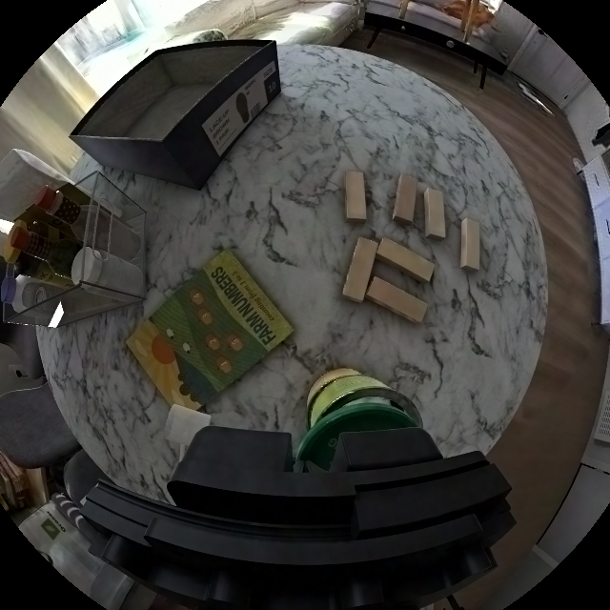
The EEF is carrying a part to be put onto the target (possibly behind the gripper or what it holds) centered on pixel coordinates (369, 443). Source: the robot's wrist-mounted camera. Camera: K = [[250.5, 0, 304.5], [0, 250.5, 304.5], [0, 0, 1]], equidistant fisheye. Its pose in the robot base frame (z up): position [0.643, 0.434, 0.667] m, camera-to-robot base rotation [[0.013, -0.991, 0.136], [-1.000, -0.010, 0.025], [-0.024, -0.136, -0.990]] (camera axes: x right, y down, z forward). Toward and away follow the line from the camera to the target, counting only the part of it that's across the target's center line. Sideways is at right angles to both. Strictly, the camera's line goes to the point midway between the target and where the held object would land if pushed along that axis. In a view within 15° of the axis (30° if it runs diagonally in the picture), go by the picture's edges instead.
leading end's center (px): (362, 462)
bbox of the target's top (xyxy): [310, 386, 422, 490]
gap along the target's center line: 14.1 mm
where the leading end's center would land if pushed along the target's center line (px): (358, 453)
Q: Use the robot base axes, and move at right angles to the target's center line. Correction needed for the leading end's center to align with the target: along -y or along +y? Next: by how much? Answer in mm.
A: -y, 7.4 mm
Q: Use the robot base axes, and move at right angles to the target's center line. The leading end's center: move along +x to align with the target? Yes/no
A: yes
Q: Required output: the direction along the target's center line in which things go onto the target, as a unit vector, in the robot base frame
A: [0.00, 0.00, -1.00]
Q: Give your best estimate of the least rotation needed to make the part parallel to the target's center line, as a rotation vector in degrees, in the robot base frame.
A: [-1, 3, 0]
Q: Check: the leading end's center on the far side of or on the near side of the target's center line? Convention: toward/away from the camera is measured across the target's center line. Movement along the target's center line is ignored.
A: far side
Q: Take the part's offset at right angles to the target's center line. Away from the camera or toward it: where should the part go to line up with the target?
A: Toward it
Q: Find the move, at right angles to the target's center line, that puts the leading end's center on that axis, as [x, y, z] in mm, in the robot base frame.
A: [8.2, -7.4, 0.0]
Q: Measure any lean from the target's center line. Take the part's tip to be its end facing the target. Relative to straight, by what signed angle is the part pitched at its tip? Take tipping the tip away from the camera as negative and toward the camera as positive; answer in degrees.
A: +3°
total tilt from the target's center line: 3 degrees
